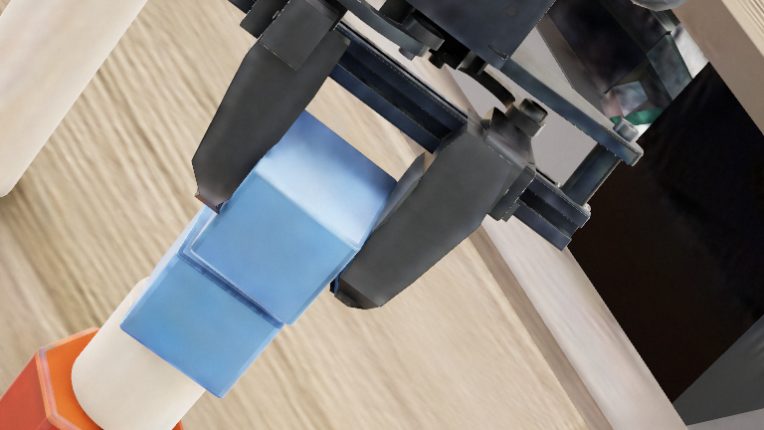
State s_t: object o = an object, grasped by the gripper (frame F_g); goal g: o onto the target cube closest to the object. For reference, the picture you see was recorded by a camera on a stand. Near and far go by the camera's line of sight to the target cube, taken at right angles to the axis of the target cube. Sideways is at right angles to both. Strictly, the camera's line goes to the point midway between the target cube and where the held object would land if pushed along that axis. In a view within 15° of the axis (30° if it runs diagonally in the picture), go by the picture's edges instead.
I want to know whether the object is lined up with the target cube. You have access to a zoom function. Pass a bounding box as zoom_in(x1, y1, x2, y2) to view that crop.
zoom_in(90, 100, 400, 410)
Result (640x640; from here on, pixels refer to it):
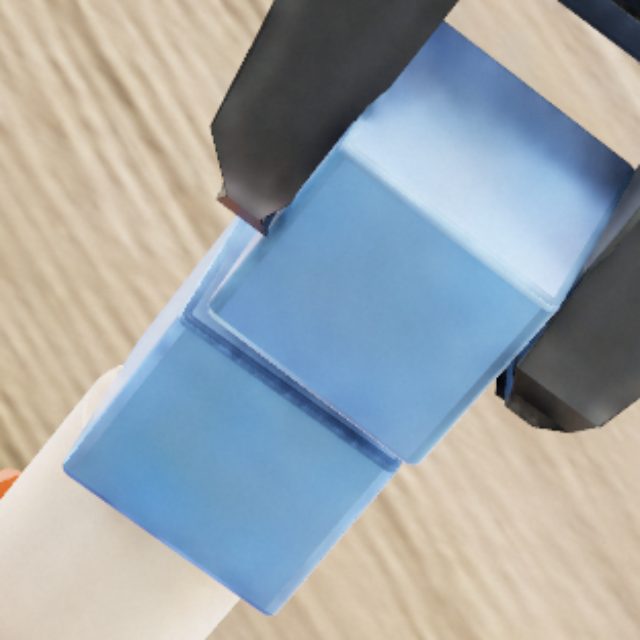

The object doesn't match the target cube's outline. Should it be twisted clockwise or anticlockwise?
anticlockwise

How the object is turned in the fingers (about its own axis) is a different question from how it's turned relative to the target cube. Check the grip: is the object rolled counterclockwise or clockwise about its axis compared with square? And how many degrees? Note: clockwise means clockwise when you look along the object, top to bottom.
1 degree clockwise

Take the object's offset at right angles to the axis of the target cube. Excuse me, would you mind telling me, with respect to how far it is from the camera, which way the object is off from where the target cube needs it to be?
Too near the camera

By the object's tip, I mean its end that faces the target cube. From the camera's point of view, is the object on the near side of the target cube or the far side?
The near side.

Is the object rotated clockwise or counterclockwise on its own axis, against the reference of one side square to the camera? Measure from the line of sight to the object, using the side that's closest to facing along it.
counterclockwise

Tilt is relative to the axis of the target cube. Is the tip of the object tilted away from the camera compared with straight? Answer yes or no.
yes

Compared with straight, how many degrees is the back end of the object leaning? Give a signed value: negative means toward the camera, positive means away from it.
-2°
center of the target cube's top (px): (329, 324)
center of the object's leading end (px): (353, 321)
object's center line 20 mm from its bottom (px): (445, 213)
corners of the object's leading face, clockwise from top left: (295, 174), (500, 329), (413, 475), (199, 313)
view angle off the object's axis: 50 degrees
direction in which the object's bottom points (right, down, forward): [-0.53, 0.60, 0.60]
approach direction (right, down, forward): [-0.53, 0.62, 0.57]

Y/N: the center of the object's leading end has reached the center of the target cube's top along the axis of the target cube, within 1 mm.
no
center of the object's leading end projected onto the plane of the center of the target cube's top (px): (334, 345)
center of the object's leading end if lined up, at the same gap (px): (348, 301)
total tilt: 2 degrees
